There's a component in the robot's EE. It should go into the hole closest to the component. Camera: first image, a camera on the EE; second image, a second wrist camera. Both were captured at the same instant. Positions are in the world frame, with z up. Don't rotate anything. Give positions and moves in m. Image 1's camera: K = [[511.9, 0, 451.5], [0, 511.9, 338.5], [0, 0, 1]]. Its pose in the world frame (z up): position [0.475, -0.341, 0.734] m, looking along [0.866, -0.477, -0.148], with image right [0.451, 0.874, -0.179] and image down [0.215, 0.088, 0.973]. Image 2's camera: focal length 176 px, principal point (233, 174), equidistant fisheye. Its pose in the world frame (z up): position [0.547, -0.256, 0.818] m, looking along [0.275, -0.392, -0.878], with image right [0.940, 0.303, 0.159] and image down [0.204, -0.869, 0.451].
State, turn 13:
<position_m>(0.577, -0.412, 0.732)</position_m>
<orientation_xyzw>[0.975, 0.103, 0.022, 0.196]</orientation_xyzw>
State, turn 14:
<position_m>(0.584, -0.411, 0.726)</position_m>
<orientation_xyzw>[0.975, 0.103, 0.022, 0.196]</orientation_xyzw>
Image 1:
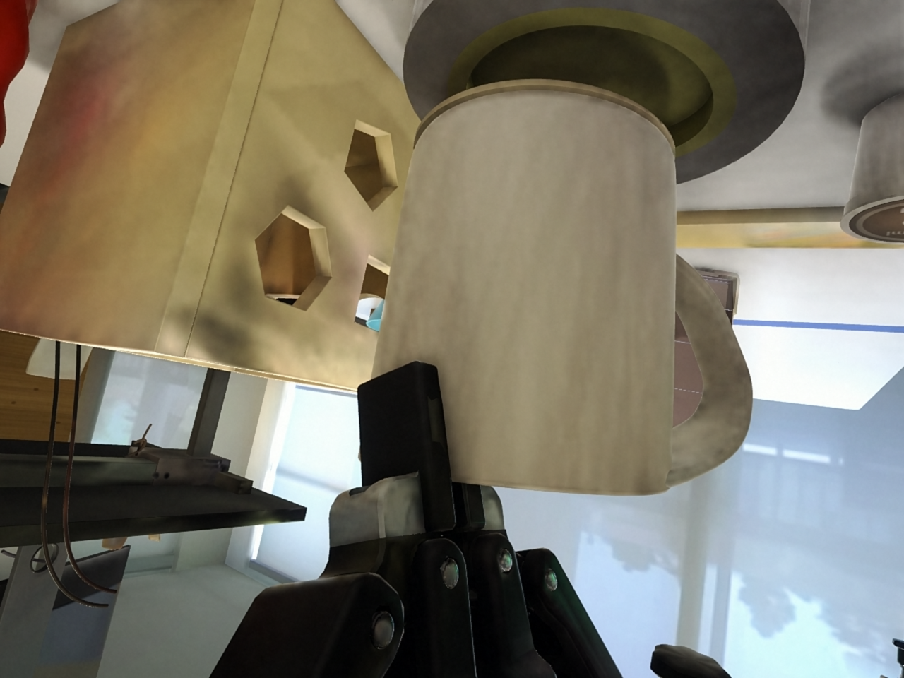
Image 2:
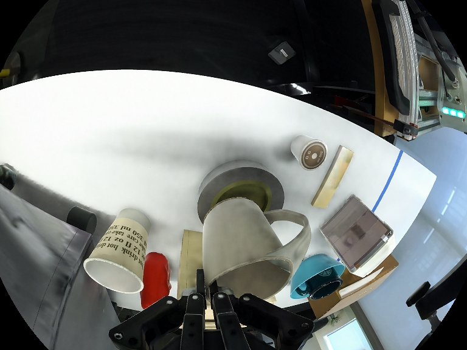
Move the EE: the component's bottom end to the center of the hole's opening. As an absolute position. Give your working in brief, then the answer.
Now at (0.584, -0.411, 0.726)
Move by (0.018, 0.006, -0.029)
x: 0.584 + 0.018 = 0.602
y: -0.411 + 0.006 = -0.405
z: 0.726 - 0.029 = 0.697
So: (0.602, -0.405, 0.697)
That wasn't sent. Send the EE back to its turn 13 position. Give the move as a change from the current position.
(-0.007, -0.001, 0.006)
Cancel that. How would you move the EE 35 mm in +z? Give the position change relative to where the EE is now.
(0.000, 0.000, 0.035)
